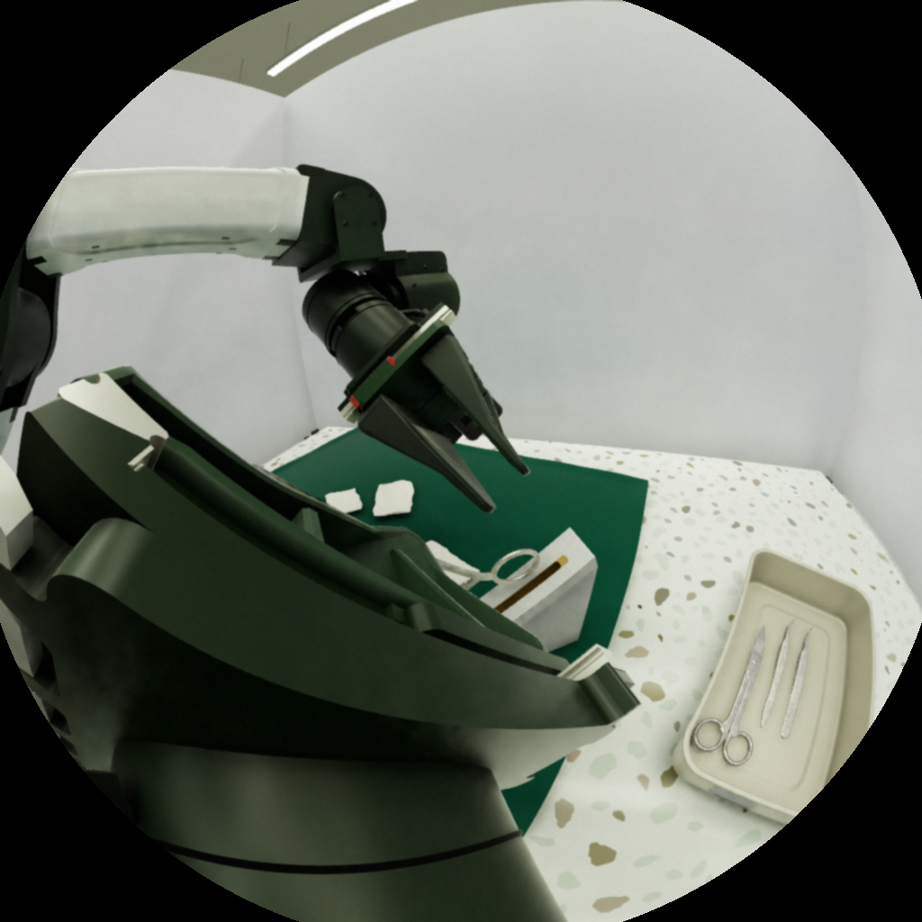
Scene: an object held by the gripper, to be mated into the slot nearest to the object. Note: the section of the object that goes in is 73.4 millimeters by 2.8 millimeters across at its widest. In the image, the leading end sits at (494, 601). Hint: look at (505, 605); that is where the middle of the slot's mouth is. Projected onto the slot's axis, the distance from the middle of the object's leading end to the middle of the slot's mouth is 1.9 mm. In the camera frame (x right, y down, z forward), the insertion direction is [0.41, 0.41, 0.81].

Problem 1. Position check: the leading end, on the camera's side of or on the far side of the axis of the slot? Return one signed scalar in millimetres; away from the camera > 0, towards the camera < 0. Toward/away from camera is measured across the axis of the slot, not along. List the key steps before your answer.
Leading end at (494, 601), slot at (505, 605)
Gap along the axis ≈ 1.9 mm
Pushed straight in, it lands at (496, 601)
Its miss has a component of 9.6 px away from the camera
Scale that way ≈ 1.72 px/mm
Offset = 9.6 / 1.72 = 5.6 mm
Answer: 5.6
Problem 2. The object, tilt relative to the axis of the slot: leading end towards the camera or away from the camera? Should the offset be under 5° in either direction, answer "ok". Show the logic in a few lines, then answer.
Leading end at (494, 601)
20 mm back along its center line: (474, 592)
If it were straight, that would be at (481, 600)
The difference has a component of 8.5 px away from the camera
At about 1.85 px/mm, that's 8.5 / 1.85 = 4.6 mm
Its back end leans asin(4.6 / 20) = 13° that way, so its leading end points towards the camera
Answer: towards
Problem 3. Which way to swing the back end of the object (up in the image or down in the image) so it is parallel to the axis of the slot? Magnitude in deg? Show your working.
Leading end at (494, 601)
20 mm back along its center line: (474, 592)
If it were straight, that would be at (481, 600)
The difference has a component of 6.6 px up in the image
At about 1.95 px/mm, that's 6.6 / 1.95 = 3.4 mm
Its back end leans asin(3.4 / 20) = 10° that way, so its leading end points down in the image
Answer: down, 10°
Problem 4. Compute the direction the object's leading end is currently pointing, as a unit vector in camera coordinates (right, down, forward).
[0.58, 0.53, 0.61]
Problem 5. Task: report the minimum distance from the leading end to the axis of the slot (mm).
5.8 mm
